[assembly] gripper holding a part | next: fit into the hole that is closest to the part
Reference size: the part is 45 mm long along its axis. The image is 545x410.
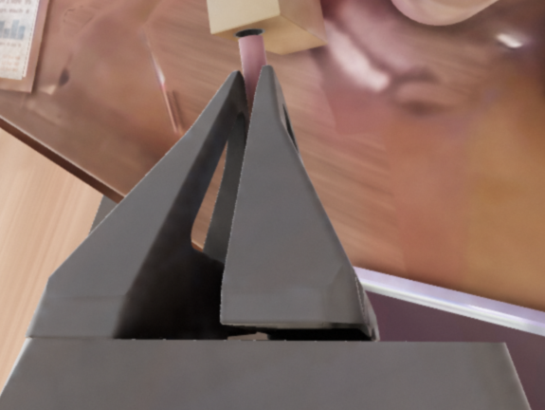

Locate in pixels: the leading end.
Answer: [250, 38]
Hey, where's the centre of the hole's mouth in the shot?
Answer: [249, 33]
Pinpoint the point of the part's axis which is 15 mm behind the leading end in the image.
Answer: [256, 75]
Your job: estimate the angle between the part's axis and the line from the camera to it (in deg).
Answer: 76°
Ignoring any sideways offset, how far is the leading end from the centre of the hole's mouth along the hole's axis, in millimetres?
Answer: 3.5 mm
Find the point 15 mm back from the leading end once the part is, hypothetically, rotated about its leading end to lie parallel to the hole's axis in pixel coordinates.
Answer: [256, 75]
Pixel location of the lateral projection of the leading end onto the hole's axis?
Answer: [250, 41]
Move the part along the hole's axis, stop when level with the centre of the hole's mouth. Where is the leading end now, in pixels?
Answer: [249, 30]
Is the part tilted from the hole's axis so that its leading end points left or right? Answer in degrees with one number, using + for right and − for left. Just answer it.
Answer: 0
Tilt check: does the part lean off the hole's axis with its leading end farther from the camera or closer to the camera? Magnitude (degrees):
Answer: 0°
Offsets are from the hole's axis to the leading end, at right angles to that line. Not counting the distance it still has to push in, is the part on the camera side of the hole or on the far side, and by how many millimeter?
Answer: On the camera side, 4.7 mm.
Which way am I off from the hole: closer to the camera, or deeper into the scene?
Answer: Closer to the camera.
